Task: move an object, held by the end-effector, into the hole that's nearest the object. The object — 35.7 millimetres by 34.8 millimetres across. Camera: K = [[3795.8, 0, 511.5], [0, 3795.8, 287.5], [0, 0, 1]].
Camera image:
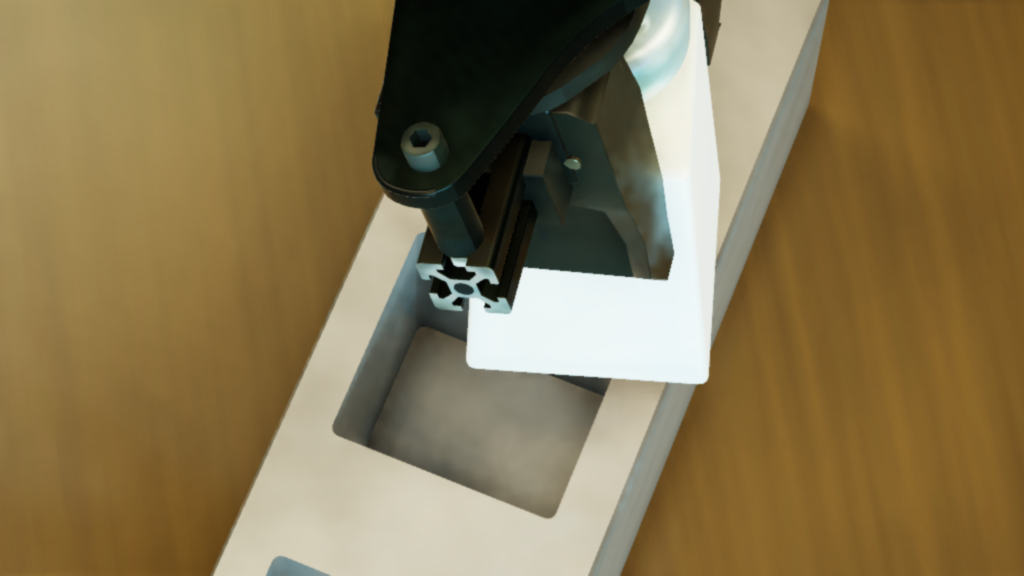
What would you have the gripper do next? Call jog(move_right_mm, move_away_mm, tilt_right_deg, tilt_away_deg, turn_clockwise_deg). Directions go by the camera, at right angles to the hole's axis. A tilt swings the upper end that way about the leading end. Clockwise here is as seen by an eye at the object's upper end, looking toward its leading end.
jog(-15.1, -10.4, 4, -3, 17)
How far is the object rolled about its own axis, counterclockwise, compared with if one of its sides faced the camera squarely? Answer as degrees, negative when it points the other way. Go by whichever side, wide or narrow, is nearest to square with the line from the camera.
-7
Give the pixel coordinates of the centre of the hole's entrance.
(484, 373)
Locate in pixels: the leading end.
(594, 272)
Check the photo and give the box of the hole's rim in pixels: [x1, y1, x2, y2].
[327, 230, 639, 520]
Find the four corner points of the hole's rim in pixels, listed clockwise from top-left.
(418, 230), (639, 310), (553, 520), (327, 437)
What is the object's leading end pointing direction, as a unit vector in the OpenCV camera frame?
[0.05, 0.47, 0.88]
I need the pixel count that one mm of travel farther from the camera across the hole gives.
6.2
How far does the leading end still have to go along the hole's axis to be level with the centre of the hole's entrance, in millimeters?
15 mm
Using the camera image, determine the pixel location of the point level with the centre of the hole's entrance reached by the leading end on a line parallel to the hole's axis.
(590, 315)
